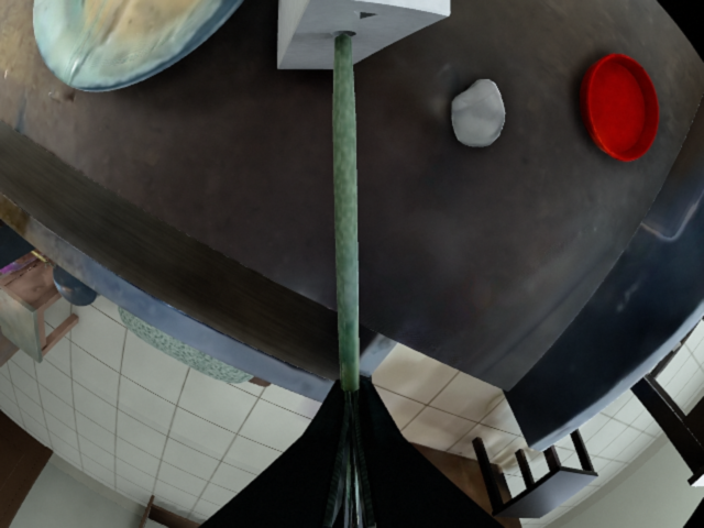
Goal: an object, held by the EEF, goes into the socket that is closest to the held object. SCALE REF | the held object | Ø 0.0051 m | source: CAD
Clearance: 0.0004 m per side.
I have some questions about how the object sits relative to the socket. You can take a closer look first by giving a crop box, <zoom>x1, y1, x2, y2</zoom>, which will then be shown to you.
<zoom>260, 0, 390, 130</zoom>
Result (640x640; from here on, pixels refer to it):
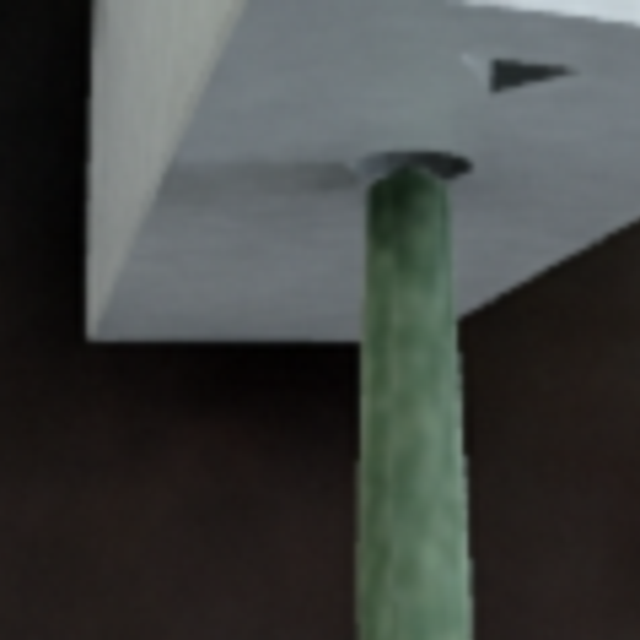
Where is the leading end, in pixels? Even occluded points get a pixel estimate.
(407, 173)
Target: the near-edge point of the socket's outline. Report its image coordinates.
(413, 150)
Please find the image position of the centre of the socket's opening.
(412, 166)
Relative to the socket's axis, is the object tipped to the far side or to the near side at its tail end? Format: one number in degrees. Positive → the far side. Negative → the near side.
-9
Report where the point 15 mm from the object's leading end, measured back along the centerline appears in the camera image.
(411, 458)
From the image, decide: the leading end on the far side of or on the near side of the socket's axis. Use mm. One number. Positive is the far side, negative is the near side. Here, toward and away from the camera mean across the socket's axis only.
0.3
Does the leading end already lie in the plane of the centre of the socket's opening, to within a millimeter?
yes
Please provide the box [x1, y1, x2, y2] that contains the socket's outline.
[351, 150, 474, 181]
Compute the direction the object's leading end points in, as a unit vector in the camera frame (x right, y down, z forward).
[-0.02, -0.97, -0.25]
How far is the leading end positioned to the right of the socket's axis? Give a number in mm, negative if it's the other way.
-0.3
